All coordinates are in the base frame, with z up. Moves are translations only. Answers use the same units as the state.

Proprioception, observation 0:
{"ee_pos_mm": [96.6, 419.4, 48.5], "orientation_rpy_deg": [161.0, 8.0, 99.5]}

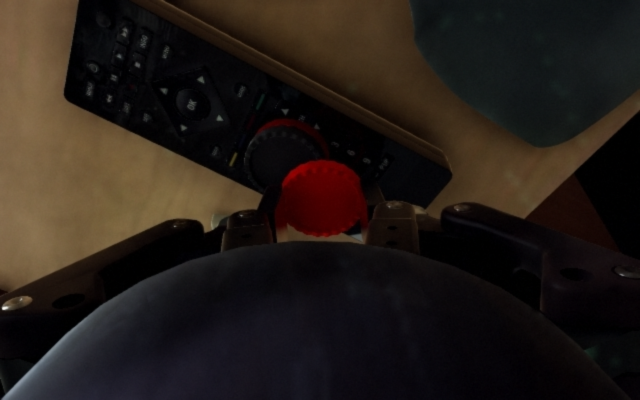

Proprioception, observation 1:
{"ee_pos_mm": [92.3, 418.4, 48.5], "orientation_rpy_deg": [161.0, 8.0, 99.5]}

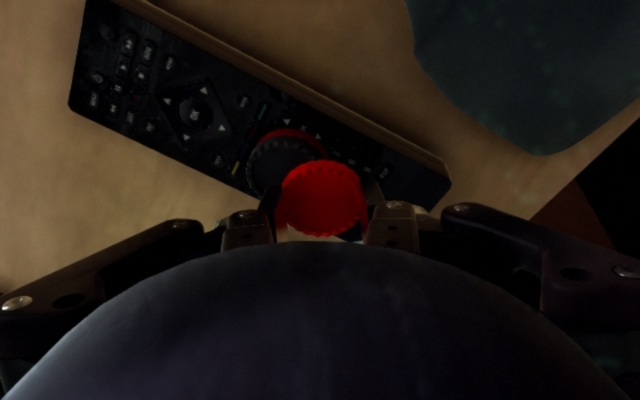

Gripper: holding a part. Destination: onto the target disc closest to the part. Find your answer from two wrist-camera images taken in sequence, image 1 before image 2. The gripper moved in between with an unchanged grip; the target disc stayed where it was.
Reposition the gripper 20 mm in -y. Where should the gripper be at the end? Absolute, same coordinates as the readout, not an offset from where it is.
[92.3, 398.4, 48.5]
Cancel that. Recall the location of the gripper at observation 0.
[96.6, 419.4, 48.5]
